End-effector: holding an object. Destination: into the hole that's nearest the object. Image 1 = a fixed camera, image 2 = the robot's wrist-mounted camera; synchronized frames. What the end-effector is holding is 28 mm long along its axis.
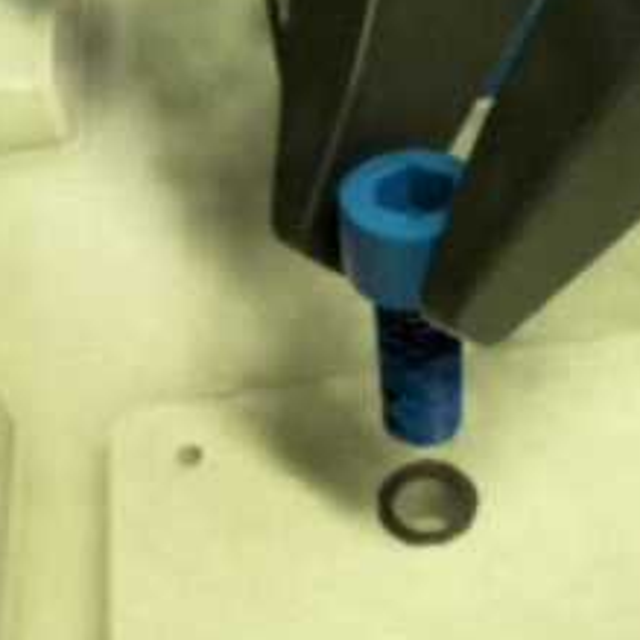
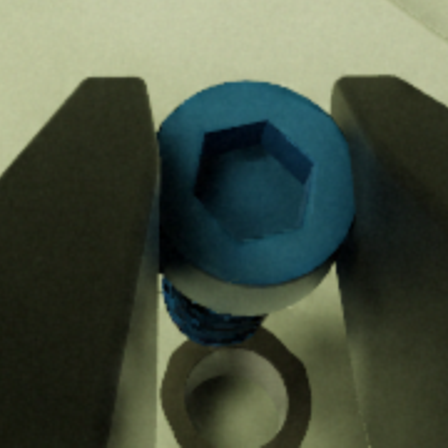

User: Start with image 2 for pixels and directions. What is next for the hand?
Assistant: Tilt the object's back end 3° toward the top of the picture, pivoting on its lower end. Shift the object 2 mm to the right and 3 mm toward the bottom of the picture. Then slide it straight in.
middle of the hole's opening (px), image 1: x=427, y=502
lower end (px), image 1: x=422, y=420
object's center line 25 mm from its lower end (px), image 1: x=414, y=221
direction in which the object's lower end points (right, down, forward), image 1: [0.00, 0.64, 0.77]
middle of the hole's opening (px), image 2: x=236, y=397
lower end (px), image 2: x=216, y=290
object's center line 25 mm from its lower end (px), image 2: x=248, y=194
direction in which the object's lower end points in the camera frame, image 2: [0.01, 0.47, 0.88]
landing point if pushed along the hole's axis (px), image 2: x=205, y=362
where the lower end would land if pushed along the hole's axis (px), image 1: x=429, y=527
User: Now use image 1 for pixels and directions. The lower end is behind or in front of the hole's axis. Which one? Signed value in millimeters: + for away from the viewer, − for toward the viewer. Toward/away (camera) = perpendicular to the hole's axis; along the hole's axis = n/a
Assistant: -4
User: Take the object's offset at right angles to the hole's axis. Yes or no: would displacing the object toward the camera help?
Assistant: No
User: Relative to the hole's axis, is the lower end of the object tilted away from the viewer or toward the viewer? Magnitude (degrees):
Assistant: toward, 4°
